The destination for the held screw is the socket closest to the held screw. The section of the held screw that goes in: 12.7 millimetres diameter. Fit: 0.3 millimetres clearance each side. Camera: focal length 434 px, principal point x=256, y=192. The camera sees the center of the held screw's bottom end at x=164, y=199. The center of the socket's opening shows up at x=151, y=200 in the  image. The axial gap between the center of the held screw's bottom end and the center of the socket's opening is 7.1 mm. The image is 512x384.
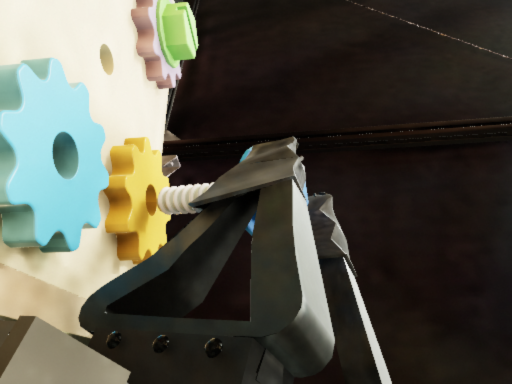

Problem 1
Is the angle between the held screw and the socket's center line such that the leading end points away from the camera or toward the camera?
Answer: away
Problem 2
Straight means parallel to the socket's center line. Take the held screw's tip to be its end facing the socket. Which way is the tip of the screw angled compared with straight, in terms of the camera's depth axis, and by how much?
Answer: Away from the camera, 23.5°
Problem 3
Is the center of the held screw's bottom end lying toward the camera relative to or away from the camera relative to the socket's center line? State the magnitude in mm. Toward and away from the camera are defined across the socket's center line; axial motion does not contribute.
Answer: toward, 4.0 mm
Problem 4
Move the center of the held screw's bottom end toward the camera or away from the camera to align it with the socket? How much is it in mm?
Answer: away, 4.0 mm
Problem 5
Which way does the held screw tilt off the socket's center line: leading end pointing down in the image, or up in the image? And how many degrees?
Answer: down, 0.8 degrees
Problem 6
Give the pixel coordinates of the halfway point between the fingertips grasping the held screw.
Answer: x=303, y=168
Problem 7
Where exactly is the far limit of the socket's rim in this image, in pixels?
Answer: x=157, y=199
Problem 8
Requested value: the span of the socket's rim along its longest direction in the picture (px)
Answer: 31 px
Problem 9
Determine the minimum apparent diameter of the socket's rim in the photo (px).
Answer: 11 px
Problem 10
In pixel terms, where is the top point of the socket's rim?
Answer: x=150, y=184
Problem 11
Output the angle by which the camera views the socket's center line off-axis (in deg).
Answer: 69.8 degrees
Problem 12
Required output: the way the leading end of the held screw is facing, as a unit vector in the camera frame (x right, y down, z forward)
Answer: [-0.86, 0.07, 0.50]
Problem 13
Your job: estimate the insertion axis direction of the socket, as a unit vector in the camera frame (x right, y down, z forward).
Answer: [-0.99, 0.06, 0.12]
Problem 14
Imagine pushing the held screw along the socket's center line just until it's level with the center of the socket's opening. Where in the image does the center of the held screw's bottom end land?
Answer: x=148, y=200
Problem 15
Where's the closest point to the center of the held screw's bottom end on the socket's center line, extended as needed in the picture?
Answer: x=167, y=199
